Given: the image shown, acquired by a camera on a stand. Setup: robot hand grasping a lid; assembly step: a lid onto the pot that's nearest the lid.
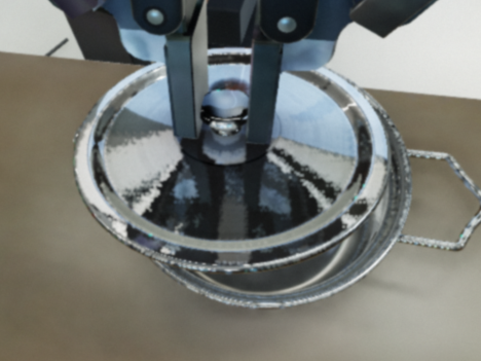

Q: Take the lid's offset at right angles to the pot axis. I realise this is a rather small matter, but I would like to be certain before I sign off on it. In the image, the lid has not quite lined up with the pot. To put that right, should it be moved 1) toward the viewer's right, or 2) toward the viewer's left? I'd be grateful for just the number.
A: 1

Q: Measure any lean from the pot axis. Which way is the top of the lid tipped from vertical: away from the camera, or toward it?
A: away
